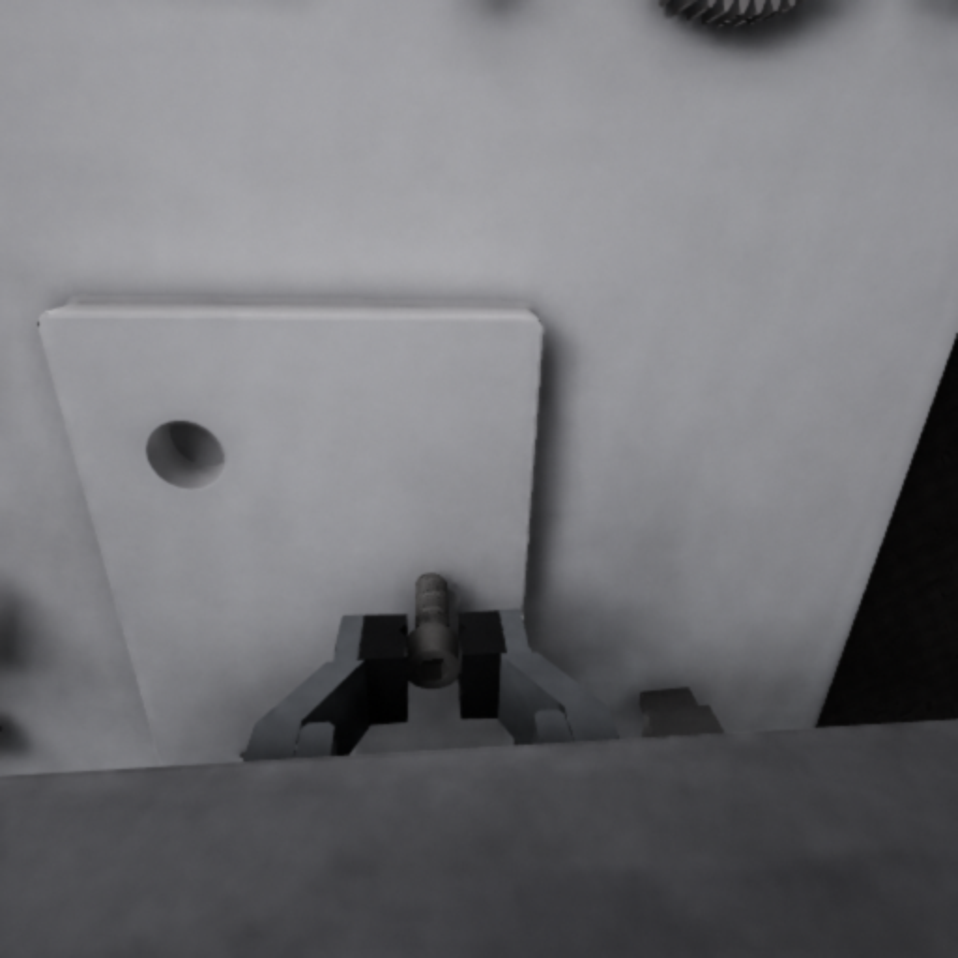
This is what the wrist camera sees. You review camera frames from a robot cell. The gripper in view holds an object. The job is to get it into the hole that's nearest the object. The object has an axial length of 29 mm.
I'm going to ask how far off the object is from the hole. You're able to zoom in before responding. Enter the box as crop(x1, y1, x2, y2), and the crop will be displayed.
crop(300, 510, 510, 720)
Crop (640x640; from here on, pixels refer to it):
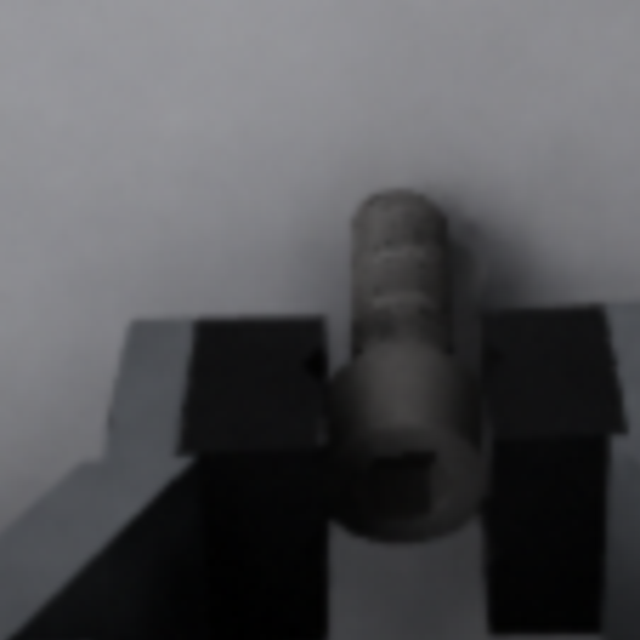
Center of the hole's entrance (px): [432, 283]
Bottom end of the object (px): [400, 223]
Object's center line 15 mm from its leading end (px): [402, 351]
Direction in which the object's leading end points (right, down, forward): [-0.08, -0.52, 0.85]
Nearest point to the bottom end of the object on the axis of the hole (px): [433, 295]
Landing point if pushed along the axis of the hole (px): [399, 211]
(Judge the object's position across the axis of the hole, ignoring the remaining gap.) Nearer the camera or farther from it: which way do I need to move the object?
Farther from it.
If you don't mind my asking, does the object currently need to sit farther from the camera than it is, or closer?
farther
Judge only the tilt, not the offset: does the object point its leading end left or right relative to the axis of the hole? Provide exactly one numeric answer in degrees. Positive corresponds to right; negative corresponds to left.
1
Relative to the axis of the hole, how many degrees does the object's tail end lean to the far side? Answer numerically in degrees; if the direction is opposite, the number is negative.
6
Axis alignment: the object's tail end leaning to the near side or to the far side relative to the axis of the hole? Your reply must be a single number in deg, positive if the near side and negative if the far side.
-6
